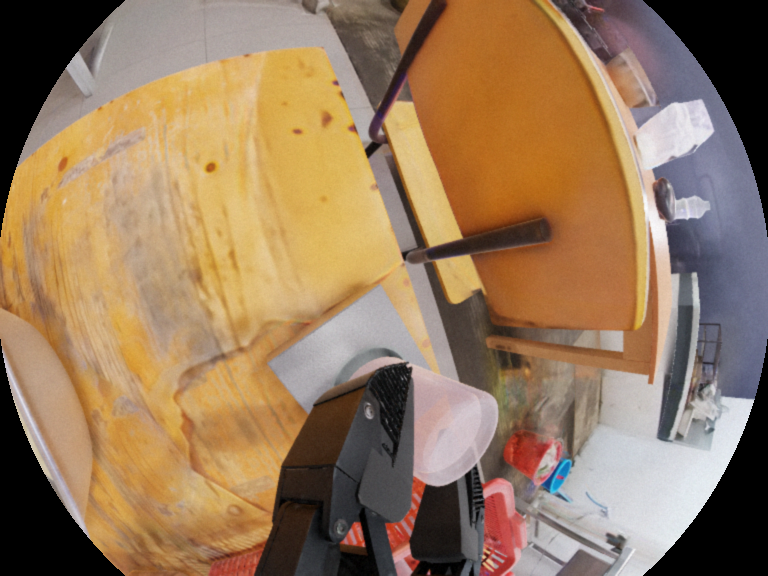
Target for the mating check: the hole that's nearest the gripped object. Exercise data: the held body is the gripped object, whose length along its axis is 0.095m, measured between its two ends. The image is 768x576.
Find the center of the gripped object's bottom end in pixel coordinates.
(378, 395)

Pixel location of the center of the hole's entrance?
(371, 384)

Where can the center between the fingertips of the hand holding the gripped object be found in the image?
(428, 402)

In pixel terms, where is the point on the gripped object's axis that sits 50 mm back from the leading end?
(417, 417)

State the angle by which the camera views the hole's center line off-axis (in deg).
29.0°

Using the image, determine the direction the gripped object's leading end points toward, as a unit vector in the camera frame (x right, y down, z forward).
[-0.47, 0.07, 0.88]

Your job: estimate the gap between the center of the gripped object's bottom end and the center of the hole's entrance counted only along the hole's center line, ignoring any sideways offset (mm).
24.1 mm

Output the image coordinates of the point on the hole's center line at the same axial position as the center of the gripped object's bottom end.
(383, 393)

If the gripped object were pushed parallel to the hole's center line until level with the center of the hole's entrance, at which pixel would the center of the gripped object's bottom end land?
(367, 385)

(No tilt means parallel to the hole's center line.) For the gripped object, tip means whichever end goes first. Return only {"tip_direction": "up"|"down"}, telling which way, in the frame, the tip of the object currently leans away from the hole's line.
{"tip_direction": "down"}

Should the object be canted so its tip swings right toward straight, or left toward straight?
Right

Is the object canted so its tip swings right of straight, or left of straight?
Left
